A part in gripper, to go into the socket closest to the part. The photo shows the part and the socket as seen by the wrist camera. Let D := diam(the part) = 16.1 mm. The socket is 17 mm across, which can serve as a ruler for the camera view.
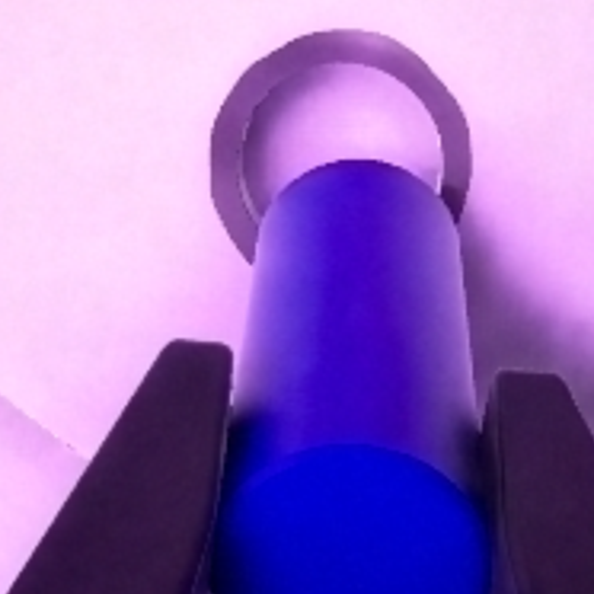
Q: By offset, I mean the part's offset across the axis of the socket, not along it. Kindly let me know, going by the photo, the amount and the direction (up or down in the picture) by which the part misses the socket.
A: Down, 6.3 mm
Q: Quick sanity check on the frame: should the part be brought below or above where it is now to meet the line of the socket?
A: Above
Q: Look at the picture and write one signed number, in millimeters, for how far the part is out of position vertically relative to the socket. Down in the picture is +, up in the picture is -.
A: +6.3 mm
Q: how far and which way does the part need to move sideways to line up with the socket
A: 1.6 mm left
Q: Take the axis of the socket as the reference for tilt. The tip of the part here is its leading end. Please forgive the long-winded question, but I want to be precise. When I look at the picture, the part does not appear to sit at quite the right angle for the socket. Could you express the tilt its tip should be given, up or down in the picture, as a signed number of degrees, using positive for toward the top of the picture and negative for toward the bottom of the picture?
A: -15°
